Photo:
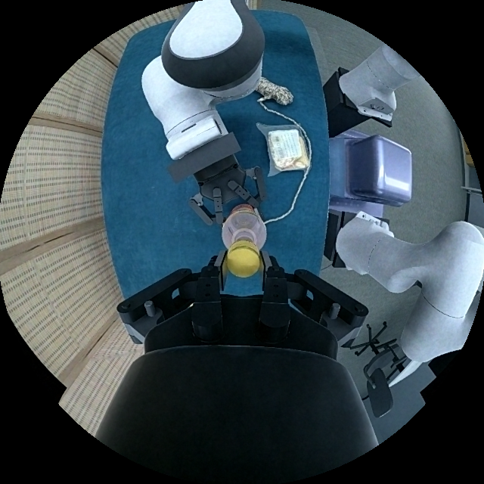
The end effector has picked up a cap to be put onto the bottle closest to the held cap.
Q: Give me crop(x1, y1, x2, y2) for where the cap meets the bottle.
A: crop(190, 210, 290, 310)
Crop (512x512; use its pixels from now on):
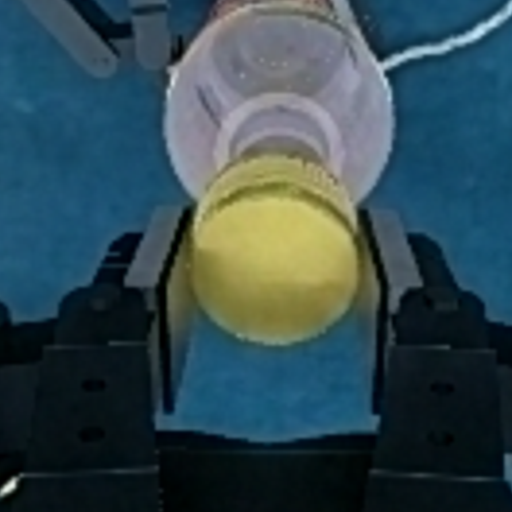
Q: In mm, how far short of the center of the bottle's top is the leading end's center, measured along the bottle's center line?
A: Hard to tell at this size: roughly 17 to 38 mm. A closer look would help.
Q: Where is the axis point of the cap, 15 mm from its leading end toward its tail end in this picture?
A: x=275, y=258
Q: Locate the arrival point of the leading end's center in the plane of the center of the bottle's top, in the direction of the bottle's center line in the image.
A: x=277, y=171
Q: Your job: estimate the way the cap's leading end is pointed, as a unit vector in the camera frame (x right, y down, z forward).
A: [0.01, -0.30, 0.95]
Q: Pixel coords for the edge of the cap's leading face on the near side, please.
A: x=277, y=150
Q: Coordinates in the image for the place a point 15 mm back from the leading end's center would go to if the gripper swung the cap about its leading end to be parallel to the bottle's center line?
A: x=274, y=258
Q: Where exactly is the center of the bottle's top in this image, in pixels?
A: x=279, y=180
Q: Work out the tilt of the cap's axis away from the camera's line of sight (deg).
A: 21
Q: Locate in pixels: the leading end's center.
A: x=275, y=227
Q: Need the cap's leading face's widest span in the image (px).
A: 160
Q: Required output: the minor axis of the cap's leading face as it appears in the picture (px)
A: 148
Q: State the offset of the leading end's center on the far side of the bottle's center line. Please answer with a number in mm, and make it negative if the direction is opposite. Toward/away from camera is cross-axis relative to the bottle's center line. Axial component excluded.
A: -2.3
